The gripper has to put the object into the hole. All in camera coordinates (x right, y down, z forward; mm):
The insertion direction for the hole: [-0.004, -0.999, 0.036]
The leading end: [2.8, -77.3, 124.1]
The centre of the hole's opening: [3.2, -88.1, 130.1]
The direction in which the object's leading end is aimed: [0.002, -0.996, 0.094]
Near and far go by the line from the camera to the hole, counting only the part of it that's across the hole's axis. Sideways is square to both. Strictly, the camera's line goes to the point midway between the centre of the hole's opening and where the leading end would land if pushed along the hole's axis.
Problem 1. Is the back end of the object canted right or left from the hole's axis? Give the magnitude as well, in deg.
0 degrees
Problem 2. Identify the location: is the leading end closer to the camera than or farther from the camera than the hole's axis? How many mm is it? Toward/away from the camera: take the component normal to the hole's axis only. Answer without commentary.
closer, 5.6 mm
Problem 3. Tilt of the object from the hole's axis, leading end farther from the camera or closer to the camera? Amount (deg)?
farther, 3 degrees
